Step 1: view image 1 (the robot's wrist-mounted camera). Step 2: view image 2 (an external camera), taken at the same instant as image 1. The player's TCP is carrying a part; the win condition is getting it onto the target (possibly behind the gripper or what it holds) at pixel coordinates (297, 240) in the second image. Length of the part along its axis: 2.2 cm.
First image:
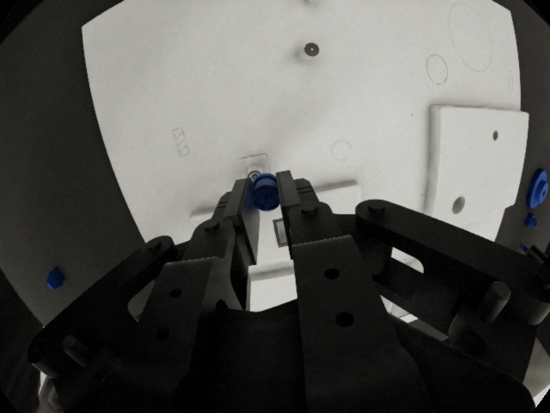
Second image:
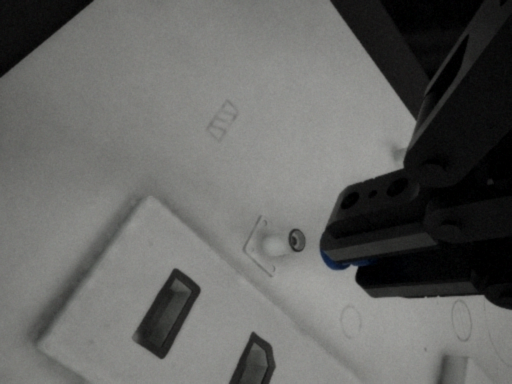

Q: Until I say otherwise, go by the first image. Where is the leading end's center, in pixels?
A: (266, 186)

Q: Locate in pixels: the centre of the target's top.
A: (254, 178)

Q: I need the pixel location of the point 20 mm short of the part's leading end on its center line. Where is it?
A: (266, 203)

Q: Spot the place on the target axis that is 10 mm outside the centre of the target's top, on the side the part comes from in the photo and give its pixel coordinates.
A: (254, 184)

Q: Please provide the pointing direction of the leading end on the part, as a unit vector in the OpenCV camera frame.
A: [-0.03, -0.46, 0.89]

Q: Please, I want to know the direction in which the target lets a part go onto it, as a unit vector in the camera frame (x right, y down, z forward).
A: [-0.06, -0.45, 0.89]

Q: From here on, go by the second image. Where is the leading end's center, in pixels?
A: (333, 249)

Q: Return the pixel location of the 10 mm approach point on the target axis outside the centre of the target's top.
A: (319, 236)

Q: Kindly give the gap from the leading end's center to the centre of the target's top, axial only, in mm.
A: 12.2 mm

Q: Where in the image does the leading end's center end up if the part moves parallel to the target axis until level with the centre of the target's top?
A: (306, 253)

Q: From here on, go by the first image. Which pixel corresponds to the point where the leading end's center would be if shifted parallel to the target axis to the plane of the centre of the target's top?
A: (265, 178)

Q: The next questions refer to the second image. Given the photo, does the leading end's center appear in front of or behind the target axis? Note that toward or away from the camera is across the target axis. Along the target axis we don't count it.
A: behind

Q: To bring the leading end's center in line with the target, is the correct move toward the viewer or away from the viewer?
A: toward

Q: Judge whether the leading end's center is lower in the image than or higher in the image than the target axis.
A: lower

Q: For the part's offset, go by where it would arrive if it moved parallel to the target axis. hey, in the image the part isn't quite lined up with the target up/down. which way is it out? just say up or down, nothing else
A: down
